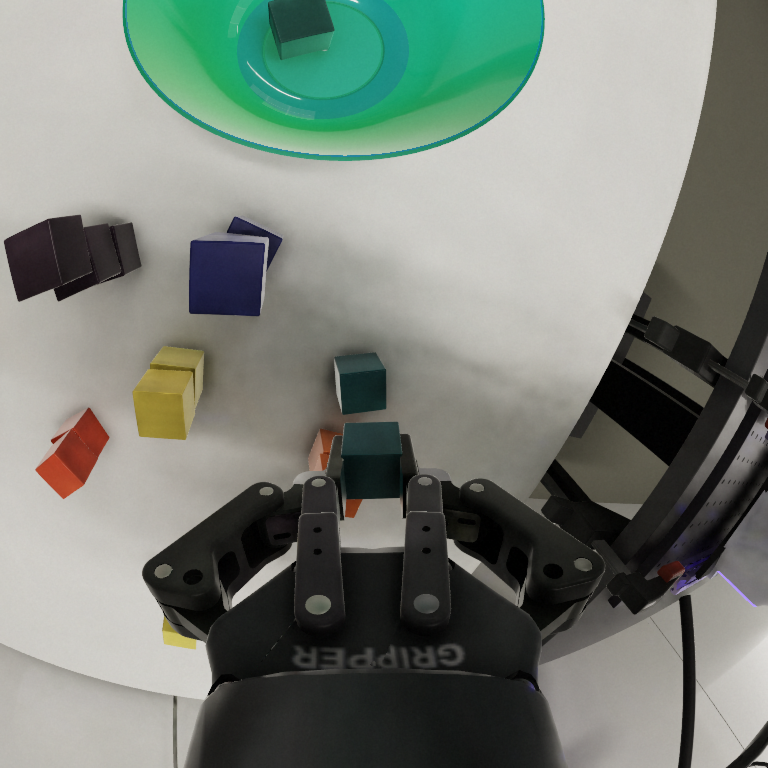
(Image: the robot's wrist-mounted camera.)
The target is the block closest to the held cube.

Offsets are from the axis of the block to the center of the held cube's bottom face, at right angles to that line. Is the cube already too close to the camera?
No

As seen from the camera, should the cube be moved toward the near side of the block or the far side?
near

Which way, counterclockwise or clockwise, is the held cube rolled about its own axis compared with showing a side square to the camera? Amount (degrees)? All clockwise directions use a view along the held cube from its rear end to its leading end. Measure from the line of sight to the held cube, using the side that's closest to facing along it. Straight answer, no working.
1° counterclockwise

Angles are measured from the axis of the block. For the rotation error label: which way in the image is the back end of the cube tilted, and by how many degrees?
Left, 11°
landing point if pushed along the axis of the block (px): (359, 408)
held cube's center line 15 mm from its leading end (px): (372, 463)

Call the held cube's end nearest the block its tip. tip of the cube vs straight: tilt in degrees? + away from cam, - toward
+4°

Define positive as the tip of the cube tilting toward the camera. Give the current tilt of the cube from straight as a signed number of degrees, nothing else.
-4
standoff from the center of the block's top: 34 mm
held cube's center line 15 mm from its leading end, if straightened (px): (379, 462)
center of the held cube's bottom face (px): (372, 443)
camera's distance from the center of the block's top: 20.6 cm
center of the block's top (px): (364, 392)
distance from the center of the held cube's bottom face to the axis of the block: 10 mm
